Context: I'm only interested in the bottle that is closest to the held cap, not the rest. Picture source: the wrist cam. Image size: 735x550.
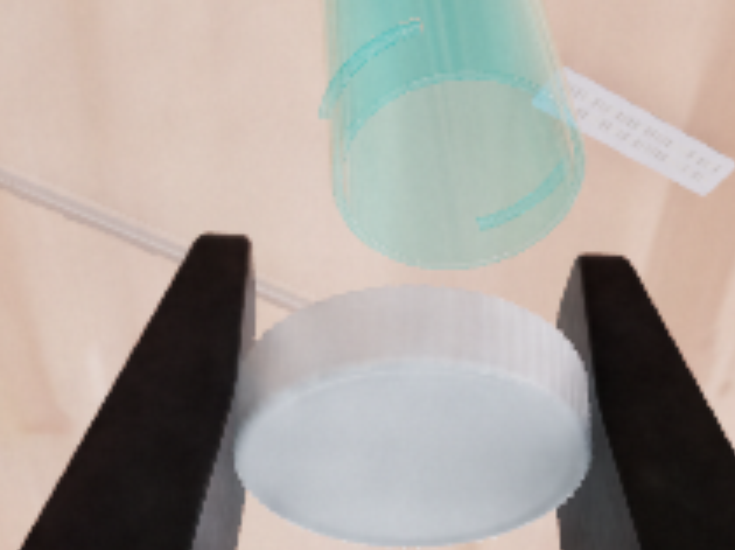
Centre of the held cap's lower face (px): (413, 393)
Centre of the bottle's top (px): (459, 179)
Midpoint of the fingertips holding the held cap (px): (410, 280)
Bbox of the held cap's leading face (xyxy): [237, 281, 586, 481]
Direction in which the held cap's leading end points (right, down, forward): [-0.03, -0.83, 0.56]
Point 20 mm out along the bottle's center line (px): (487, 345)
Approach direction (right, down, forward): [-0.11, -0.77, 0.62]
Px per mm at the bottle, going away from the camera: 8.7
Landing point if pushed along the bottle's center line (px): (389, 179)

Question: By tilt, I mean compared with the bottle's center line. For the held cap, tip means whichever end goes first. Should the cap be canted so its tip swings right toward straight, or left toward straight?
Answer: Left

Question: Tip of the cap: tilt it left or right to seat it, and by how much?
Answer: Left by 5°

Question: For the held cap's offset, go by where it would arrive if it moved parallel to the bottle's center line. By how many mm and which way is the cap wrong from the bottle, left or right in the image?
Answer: 6.2 mm left

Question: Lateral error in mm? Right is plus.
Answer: -6.2 mm

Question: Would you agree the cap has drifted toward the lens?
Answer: Yes

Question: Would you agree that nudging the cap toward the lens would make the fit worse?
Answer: Yes

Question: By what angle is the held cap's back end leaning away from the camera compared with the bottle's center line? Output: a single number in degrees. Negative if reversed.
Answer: 5
